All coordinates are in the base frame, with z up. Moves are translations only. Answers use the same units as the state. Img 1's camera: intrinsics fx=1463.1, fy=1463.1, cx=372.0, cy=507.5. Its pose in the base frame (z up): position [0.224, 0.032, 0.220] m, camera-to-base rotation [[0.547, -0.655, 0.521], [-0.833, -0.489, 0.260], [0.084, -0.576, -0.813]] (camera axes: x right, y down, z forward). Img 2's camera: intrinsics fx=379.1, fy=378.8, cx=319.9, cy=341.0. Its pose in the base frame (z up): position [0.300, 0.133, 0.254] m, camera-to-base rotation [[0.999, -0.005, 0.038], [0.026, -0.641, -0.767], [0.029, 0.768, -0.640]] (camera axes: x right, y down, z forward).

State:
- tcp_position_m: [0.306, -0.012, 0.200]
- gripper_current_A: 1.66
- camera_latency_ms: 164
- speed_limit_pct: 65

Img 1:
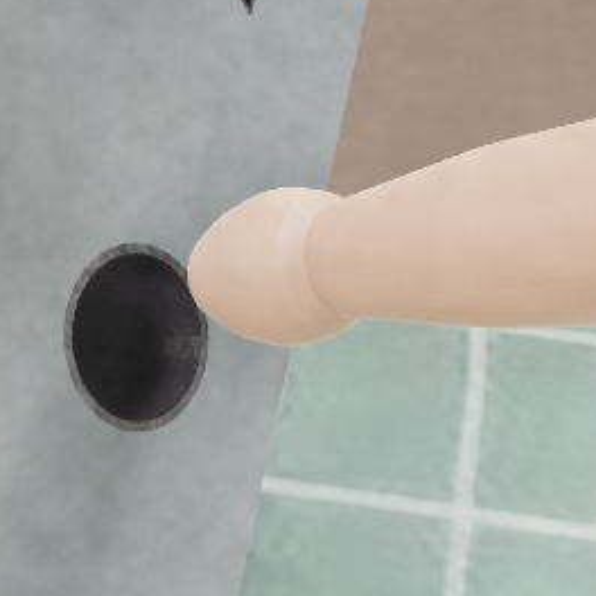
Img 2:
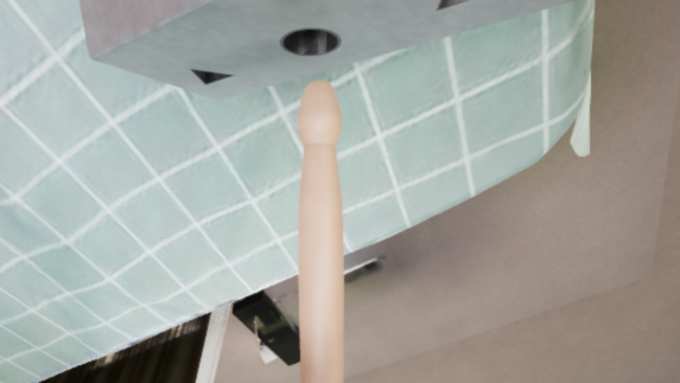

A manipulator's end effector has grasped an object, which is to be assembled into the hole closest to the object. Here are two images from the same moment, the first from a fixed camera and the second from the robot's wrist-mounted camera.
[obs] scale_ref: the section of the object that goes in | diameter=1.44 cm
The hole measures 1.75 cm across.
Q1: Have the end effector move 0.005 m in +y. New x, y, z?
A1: [0.306, -0.007, 0.200]
